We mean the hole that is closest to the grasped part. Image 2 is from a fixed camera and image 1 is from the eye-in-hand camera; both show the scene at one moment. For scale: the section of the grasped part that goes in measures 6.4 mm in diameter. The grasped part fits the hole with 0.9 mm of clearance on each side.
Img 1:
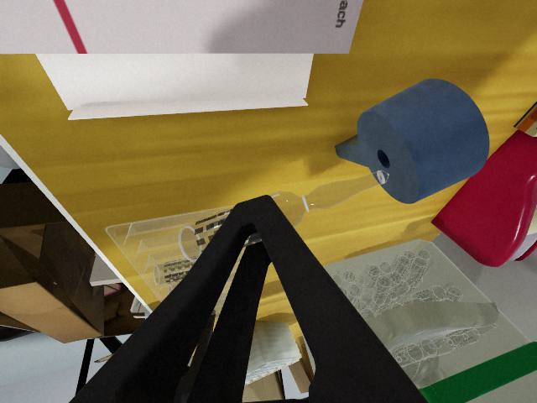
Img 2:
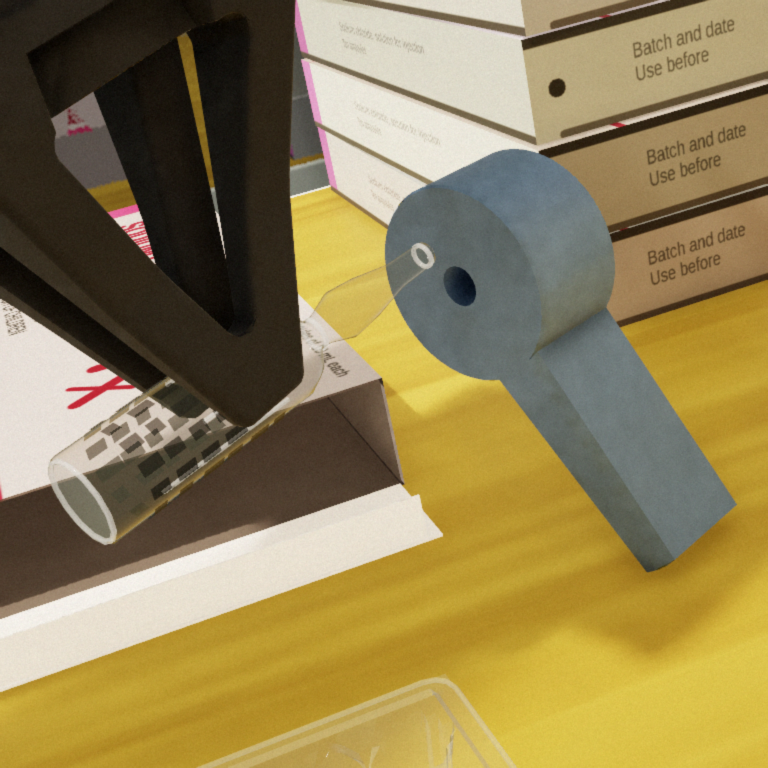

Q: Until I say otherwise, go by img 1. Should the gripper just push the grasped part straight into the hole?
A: Not yet. Tilt the grasped part's tail end 7° down in the image and 3° towards the camera, pivoting on its leading end. Shift the grasped part 6.1 mm up in the image and 6.6 mm away from the camera. Then slide it straight in.
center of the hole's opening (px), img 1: (383, 159)
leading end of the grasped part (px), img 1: (389, 174)
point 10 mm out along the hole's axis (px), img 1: (359, 170)
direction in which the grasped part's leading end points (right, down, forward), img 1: [0.93, -0.33, -0.18]
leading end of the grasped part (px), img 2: (432, 248)
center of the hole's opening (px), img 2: (459, 286)
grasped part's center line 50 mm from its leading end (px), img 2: (239, 388)
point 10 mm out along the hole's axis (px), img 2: (424, 306)
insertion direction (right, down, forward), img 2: [0.69, -0.41, 0.60]
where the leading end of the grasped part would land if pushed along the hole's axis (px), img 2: (444, 242)
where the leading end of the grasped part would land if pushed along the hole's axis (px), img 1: (398, 169)
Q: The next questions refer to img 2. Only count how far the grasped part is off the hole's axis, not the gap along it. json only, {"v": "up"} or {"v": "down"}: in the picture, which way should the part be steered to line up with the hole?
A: {"v": "down"}
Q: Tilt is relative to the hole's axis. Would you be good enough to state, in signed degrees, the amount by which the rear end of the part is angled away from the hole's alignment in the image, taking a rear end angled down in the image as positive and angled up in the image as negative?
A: +6°
